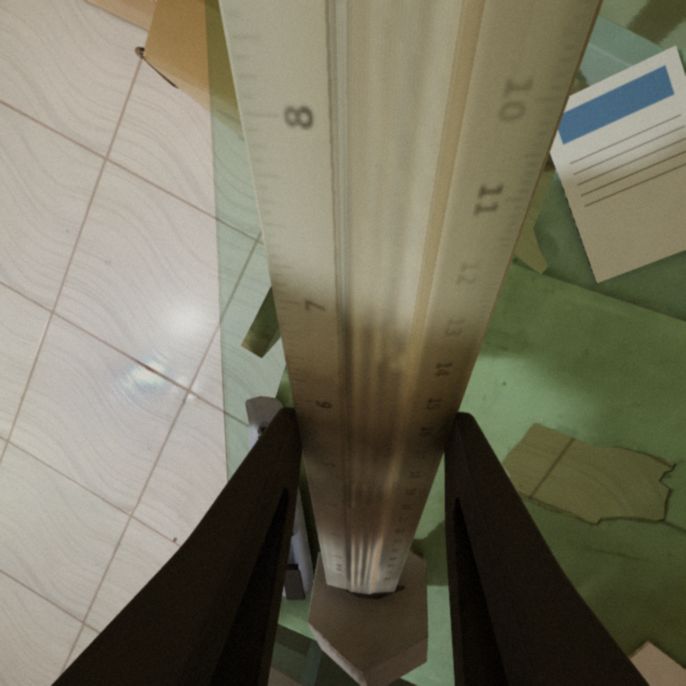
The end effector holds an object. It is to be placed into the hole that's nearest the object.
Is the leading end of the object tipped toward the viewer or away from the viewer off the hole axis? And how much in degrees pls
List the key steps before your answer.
Leading end at [360, 589]
50 mm back along its center line: [362, 559]
If it were straight, that would be at [348, 542]
The difference has a component of 19.2 px toward the viewer
At about 2.71 px/mm, that's 19.2 / 2.71 = 7.1 mm
Its rear end leans asin(7.1 / 50) = 8° that way, so its leading end points away from the viewer
Final answer: Away, 8°
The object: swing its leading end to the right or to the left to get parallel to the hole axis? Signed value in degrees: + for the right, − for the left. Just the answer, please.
4
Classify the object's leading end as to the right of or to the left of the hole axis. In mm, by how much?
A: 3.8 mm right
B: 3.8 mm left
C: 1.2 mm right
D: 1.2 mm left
B
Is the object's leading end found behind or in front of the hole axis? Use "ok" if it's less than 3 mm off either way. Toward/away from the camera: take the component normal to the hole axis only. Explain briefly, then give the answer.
Leading end at [360, 589], hole at [368, 590]
Gap along the axis ≈ 16.0 mm
Pushed straight in, it lands at [363, 601]
Its miss has a component of 9.1 px toward the viewer
Scale that way ≈ 2.26 px/mm
Offset = 9.1 / 2.26 = 4.0 mm
Final answer: In front
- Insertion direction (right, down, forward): [0.12, 0.76, 0.64]
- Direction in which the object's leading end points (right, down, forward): [0.02, 0.67, 0.74]
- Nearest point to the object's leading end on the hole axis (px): [366, 578]
